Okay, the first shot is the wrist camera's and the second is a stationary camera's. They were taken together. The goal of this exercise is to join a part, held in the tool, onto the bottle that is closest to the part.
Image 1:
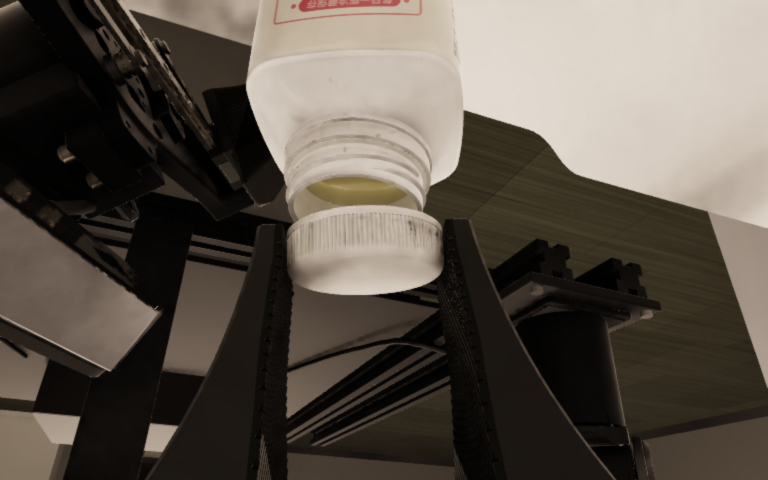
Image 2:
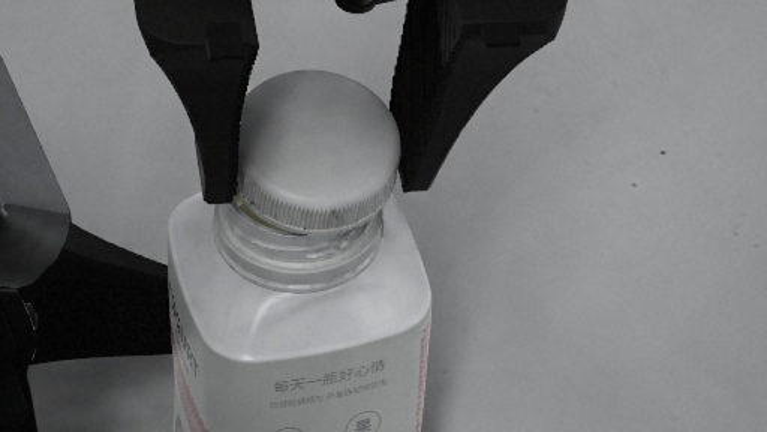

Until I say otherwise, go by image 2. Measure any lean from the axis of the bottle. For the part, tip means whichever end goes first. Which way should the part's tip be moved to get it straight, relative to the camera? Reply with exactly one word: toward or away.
toward
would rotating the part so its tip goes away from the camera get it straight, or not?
no
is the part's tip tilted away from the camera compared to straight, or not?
yes
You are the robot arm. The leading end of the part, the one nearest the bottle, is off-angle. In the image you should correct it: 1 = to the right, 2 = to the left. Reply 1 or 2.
1
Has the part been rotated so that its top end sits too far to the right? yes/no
yes
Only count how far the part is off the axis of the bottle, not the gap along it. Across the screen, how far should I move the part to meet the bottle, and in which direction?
2.8 mm to the left
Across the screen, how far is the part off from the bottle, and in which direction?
2.8 mm to the right
